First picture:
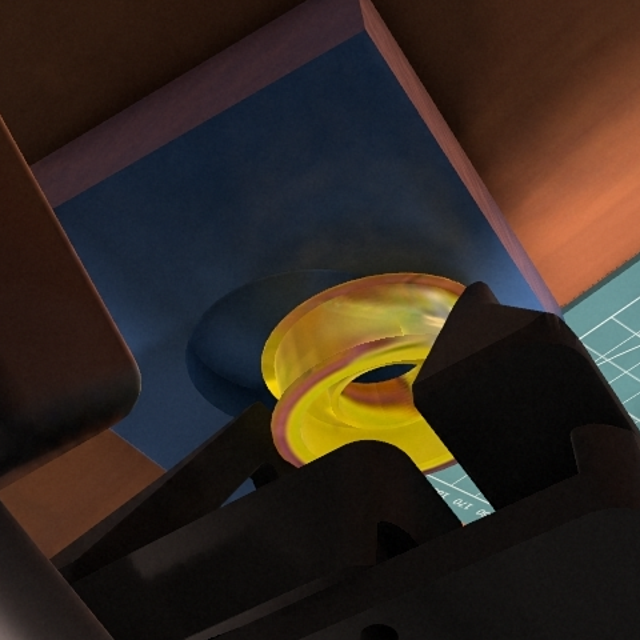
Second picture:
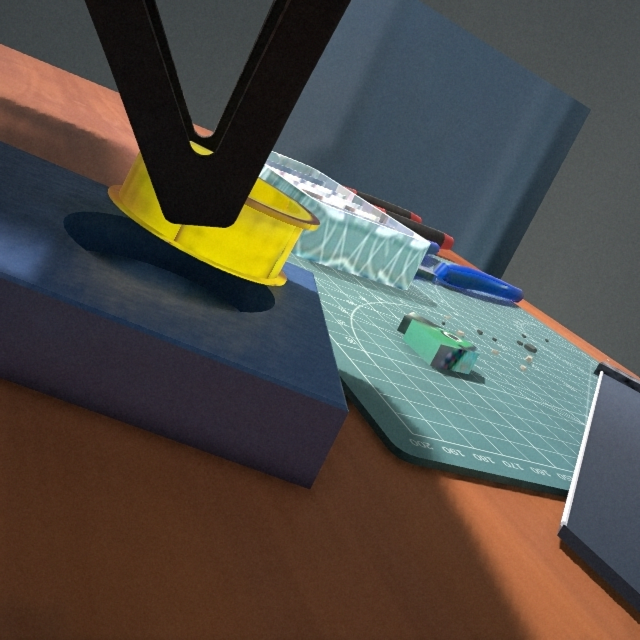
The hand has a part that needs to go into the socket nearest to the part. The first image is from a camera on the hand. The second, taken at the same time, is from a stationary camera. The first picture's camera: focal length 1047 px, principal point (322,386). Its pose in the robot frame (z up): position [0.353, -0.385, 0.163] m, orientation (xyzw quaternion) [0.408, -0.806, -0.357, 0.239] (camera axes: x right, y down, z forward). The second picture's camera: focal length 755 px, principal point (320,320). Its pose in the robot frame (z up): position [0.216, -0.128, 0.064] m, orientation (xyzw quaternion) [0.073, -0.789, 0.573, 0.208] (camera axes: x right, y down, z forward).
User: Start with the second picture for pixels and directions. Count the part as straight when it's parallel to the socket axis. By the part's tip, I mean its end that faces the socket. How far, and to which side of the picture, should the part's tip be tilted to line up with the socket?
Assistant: 5° to the right
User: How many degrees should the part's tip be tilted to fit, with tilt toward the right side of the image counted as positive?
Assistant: 5°
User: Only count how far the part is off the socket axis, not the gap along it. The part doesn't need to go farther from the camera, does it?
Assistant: No, it doesn't.
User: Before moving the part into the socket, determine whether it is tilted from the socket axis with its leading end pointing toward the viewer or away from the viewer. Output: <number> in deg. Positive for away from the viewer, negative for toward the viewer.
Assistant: -1
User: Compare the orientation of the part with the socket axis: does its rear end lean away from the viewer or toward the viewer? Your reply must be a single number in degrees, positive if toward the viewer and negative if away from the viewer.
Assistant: -1
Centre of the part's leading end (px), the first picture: (378,352)
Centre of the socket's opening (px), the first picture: (306,355)
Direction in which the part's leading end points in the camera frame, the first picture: [-0.15, -0.80, 0.58]
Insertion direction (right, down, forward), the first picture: [-0.09, -0.77, 0.63]
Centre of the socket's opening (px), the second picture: (173,259)
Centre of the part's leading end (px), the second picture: (200,235)
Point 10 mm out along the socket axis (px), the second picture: (189,220)
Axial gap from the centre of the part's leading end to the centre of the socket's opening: 4 mm
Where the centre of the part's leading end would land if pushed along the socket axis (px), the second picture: (193,251)
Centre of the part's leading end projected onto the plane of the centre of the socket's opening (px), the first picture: (375,336)
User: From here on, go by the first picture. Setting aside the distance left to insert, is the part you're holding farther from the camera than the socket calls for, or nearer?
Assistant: Nearer
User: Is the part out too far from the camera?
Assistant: No
